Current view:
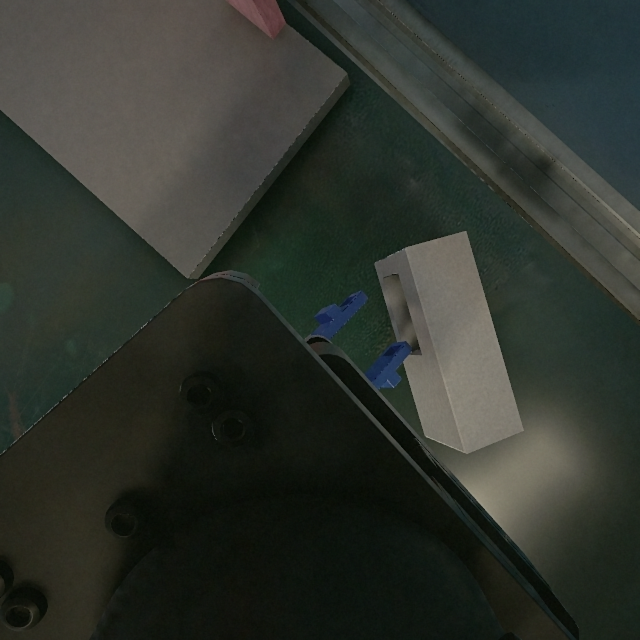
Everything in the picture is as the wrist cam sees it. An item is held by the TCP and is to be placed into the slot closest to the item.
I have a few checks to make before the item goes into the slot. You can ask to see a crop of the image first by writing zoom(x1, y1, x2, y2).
zoom(290, 240, 450, 400)
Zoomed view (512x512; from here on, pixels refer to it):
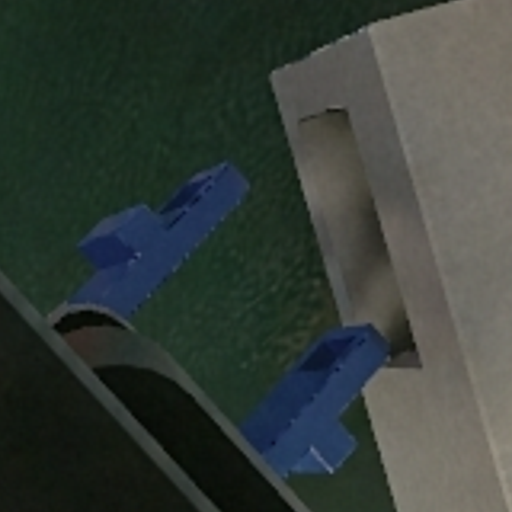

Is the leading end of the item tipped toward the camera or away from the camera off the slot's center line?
Away

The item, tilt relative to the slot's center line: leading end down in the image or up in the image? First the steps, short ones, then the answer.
Leading end at (293, 258)
10 mm back along its center line: (241, 315)
If it were straight, that would be at (218, 282)
The difference has a component of 38.4 px down in the image
At about 8.42 px/mm, that's 38.4 / 8.42 = 4.6 mm
Its back end leans asin(4.6 / 10) = 27° that way, so its leading end points up in the image
=> Up

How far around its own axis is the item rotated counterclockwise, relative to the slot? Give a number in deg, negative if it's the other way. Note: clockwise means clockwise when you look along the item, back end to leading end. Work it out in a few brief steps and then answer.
Across its leading end, its midline runs from (213, 166) to (372, 348)
Matched to the slot, that would run from (213, 166) to (372, 348)
So it's rolled about 0°
=> 0

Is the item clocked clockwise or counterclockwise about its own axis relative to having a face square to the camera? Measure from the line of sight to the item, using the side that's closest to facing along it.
Clockwise
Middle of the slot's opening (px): (357, 240)
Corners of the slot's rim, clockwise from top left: (296, 120), (345, 102), (423, 369), (368, 366)
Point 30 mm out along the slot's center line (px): (130, 311)
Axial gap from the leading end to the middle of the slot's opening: 8.5 mm
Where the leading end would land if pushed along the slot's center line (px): (356, 238)
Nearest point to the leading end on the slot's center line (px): (294, 260)
